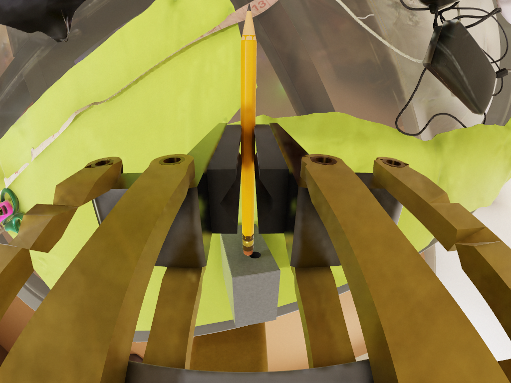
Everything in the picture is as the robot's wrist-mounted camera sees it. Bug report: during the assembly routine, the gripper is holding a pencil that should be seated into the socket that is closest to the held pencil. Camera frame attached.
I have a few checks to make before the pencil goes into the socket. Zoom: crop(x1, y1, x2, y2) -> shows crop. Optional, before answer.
crop(200, 200, 300, 300)
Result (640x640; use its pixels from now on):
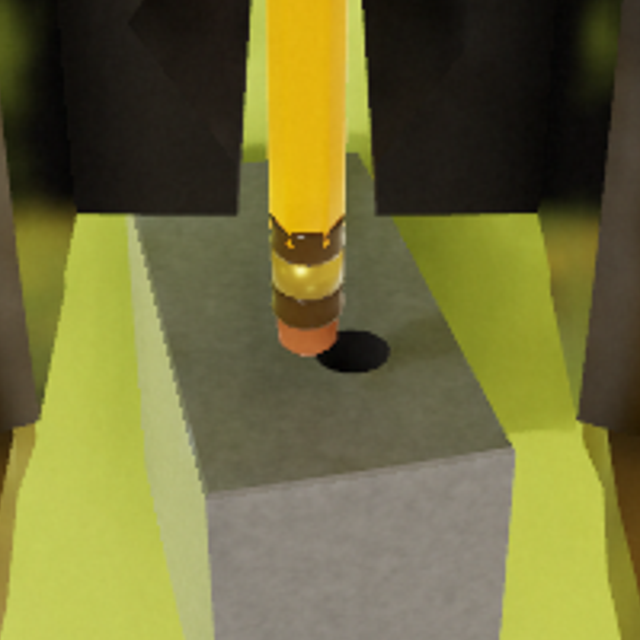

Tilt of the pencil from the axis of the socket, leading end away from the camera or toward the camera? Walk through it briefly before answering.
If it were straight, the pencil would be seen about 54° from end-on
It's seen about 46° from end-on
Its tail end leans 54 - 46 = 8° toward the camera, so its leading end points away from the camera
=> Away

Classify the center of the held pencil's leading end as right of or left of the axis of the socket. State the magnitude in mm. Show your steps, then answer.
Leading end at (307, 343), socket at (352, 351)
Gap along the axis ≈ 5.7 mm
Pushed straight in, it lands at (308, 386)
Its miss has a component of 43.8 px left
Scale that way ≈ 9.32 px/mm
Offset = 43.8 / 9.32 = 4.7 mm
=> 4.7 mm left

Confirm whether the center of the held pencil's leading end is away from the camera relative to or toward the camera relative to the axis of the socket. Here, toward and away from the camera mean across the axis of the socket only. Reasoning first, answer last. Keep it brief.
Leading end at (307, 343), socket at (352, 351)
Gap along the axis ≈ 5.7 mm
Pushed straight in, it lands at (308, 386)
Its miss has a component of 35.4 px toward the camera
Scale that way ≈ 5.46 px/mm
Offset = 35.4 / 5.46 = 6.5 mm
=> Toward

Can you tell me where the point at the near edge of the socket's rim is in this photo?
(352, 373)

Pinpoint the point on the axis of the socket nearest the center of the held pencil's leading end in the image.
(352, 308)

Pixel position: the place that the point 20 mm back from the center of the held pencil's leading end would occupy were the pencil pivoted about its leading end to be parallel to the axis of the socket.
(306, 178)
